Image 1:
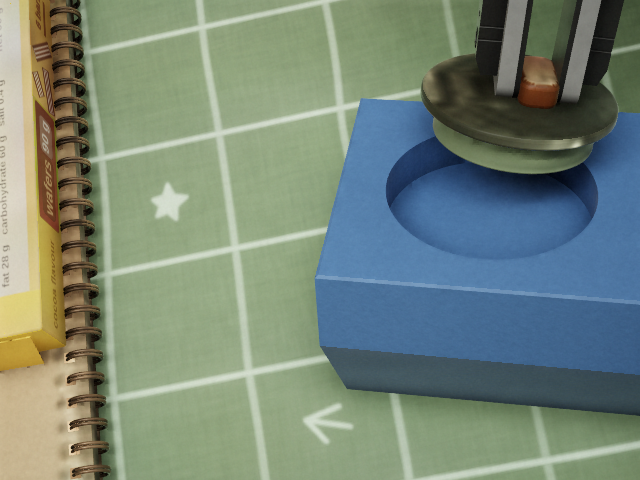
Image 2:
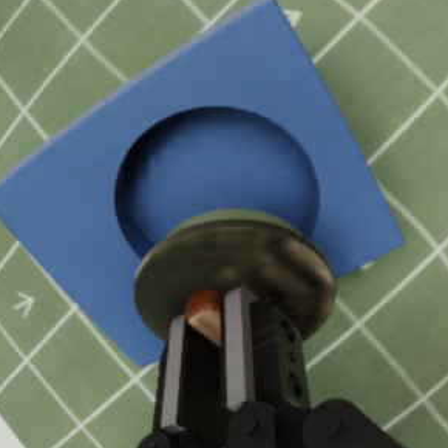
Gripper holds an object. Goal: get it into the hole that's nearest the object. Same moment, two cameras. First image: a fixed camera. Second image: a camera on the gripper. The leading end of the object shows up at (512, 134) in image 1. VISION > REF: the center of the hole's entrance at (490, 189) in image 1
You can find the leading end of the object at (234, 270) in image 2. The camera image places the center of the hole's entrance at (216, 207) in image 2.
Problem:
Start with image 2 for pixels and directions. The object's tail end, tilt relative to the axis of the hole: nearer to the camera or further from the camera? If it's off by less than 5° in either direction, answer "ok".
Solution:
further
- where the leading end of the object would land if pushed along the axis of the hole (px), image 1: (510, 153)
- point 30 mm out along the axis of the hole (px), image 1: (495, 106)
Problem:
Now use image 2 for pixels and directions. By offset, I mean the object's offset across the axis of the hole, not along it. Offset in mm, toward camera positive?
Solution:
-18.2 mm
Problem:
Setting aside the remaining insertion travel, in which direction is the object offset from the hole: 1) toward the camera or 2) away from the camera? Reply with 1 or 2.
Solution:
2
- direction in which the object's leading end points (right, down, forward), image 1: [-0.07, 0.83, 0.55]
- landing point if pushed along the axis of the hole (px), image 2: (234, 257)
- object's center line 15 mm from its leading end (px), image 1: (520, 90)
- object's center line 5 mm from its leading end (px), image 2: (234, 282)
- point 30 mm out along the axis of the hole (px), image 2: (214, 263)
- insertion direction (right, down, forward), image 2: [0.02, -0.48, 0.88]
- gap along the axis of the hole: 7.3 mm
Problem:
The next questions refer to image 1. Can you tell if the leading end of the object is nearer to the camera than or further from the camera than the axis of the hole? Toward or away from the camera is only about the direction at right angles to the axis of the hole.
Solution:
further
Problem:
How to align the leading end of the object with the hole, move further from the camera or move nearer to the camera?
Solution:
nearer
